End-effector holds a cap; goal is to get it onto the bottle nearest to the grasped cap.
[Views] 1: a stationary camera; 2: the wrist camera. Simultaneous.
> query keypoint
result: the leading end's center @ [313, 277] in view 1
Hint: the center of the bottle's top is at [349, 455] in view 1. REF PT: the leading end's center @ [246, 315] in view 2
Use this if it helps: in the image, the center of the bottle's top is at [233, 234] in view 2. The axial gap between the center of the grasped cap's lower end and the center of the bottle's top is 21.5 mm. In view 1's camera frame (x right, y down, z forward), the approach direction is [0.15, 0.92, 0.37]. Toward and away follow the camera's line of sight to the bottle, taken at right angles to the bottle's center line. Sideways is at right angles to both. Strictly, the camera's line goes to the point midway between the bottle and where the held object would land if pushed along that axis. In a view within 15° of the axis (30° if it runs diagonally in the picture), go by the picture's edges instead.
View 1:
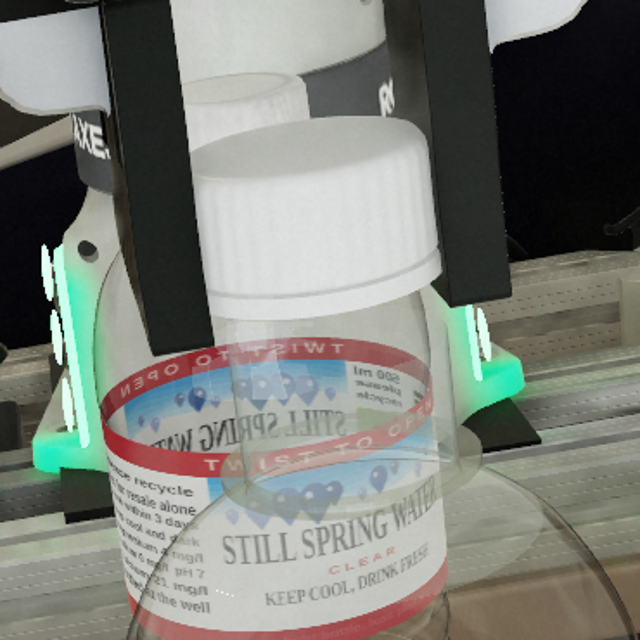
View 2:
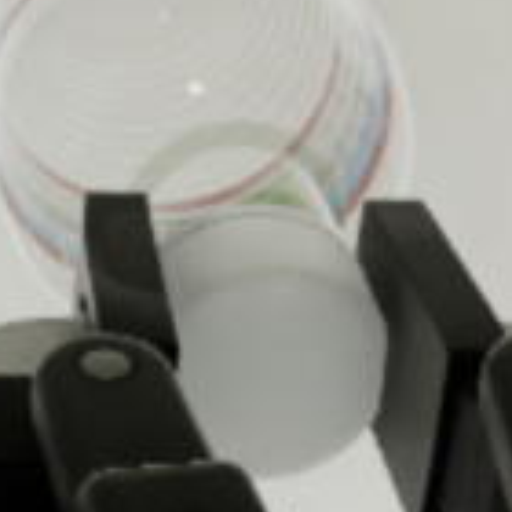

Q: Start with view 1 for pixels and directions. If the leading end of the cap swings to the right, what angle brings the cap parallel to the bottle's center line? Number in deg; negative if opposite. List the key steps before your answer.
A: Leading end at [313, 277]
10 mm back along its center line: [303, 188]
If it were straight, that would be at [304, 188]
The difference has a component of 0.8 px to the left
At about 9.37 px/mm, that's 0.8 / 9.37 = 0.1 mm
Its rear end leans asin(0.1 / 10) = 1° that way, so its leading end points to the right
Answer: -1
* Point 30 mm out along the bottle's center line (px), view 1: [322, 198]
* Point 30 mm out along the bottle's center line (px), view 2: [275, 348]
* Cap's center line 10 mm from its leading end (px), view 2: [259, 358]
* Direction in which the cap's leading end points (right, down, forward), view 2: [-0.01, -0.33, 0.95]
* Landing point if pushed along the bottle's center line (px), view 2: [218, 237]
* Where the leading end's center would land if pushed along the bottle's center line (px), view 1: [333, 459]

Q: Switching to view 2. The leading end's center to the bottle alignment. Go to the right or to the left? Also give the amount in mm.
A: 1.9 mm right

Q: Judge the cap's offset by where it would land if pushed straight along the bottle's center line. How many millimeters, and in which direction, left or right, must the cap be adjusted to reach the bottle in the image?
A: 1.9 mm, right

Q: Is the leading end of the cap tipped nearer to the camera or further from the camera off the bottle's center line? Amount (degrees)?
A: 0°
